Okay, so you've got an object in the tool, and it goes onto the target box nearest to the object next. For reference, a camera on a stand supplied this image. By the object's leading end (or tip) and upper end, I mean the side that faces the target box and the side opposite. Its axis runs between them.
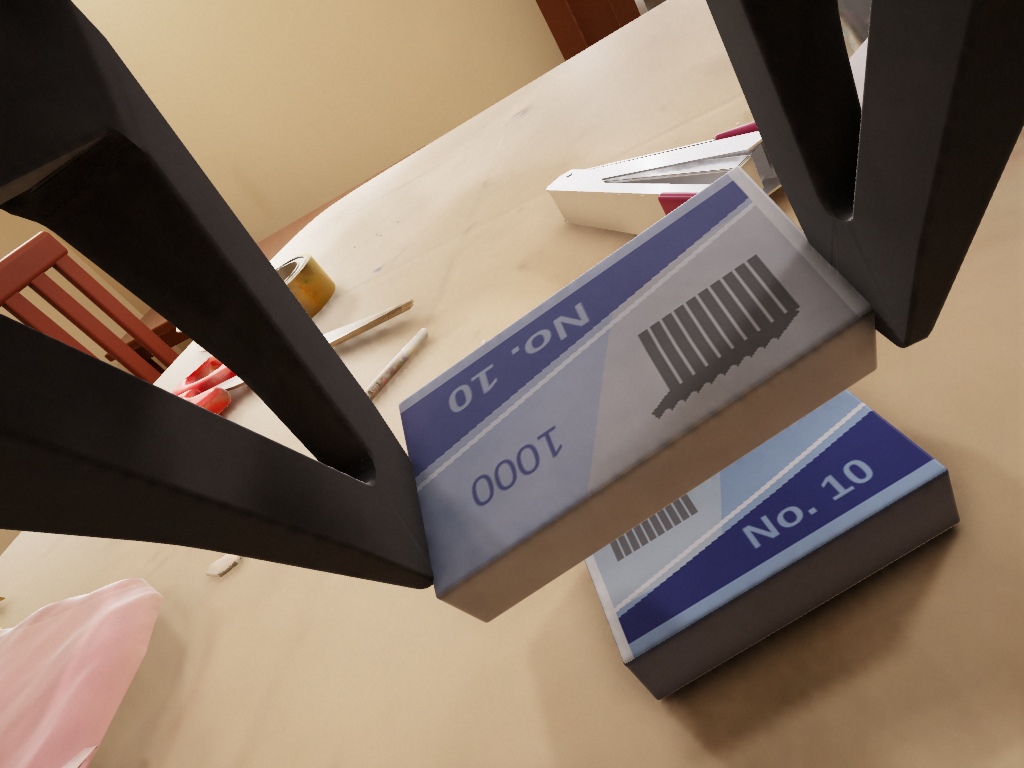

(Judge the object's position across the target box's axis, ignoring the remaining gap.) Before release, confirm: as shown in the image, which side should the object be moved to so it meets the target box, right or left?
Right
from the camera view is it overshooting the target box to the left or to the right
to the left
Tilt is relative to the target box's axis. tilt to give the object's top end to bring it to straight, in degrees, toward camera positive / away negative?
-16°
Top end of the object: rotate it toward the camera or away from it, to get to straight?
Away
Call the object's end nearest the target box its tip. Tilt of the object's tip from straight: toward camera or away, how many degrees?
Away, 16°
